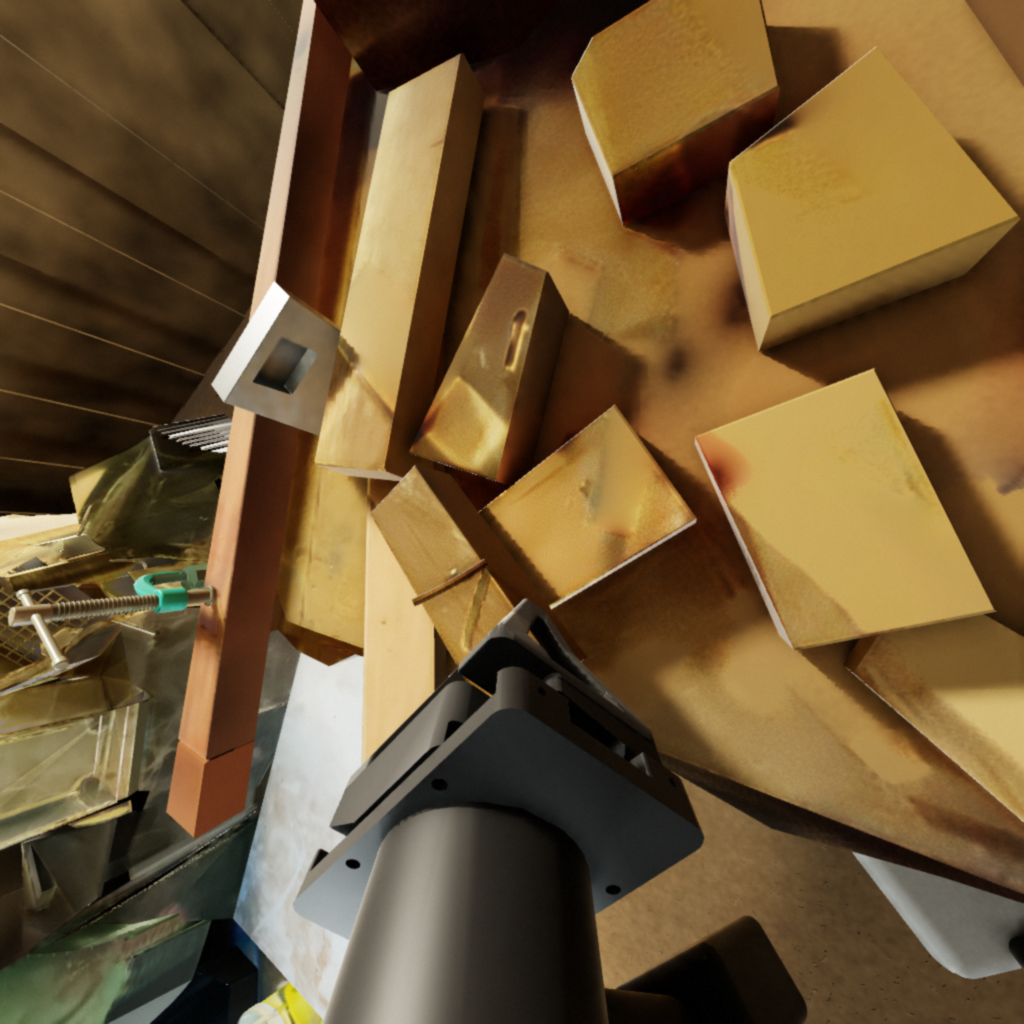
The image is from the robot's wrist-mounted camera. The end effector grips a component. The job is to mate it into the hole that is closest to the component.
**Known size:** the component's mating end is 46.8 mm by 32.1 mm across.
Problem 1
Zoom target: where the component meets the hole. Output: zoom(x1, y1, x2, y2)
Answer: zoom(50, 200, 580, 730)
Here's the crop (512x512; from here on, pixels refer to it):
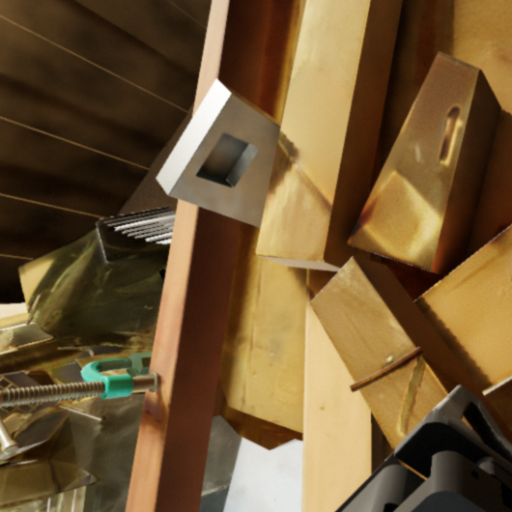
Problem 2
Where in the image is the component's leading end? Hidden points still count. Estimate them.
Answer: [348, 283]
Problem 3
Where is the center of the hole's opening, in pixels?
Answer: [228, 161]
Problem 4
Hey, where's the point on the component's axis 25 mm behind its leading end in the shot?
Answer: [366, 310]
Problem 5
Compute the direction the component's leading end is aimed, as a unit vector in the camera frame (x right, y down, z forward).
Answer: [-0.55, -0.72, 0.42]
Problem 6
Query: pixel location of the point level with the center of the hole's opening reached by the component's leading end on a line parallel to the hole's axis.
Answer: [227, 147]
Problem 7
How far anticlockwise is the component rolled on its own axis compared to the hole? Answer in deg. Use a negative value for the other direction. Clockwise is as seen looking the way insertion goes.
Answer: 0
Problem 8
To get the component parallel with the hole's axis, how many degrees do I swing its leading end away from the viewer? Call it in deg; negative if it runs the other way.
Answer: -2
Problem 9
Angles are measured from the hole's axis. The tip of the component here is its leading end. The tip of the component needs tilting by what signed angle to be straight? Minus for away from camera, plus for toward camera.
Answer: +2°
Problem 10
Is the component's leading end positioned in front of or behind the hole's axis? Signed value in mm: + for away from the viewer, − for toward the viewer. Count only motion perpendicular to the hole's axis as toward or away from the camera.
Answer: -10.9
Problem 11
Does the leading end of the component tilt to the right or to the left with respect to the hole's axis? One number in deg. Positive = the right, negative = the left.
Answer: 8
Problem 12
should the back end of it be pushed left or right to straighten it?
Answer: right
